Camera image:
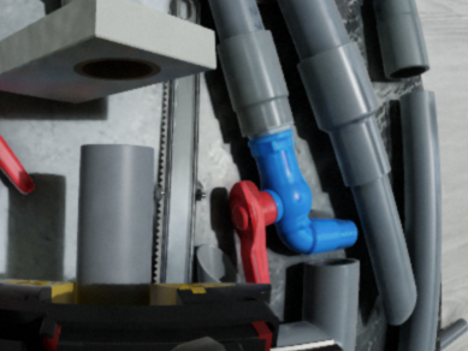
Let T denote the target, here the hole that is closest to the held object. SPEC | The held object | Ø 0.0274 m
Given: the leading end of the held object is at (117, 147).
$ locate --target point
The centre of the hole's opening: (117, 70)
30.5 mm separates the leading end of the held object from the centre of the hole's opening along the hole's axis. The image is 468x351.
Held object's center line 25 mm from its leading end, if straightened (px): (117, 214)
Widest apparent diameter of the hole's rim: 72 px
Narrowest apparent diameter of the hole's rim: 19 px
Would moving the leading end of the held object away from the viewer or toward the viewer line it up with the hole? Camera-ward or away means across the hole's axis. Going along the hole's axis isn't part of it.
Away
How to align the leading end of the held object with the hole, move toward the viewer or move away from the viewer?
Away
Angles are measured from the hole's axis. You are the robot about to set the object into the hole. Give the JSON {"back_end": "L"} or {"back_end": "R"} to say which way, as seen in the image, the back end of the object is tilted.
{"back_end": "L"}
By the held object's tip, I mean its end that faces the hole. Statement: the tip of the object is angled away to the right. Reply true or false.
true
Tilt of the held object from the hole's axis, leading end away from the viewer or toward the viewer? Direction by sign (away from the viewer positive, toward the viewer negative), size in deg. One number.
-1.2
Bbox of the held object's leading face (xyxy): [80, 143, 154, 150]
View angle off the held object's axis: 85.5 degrees
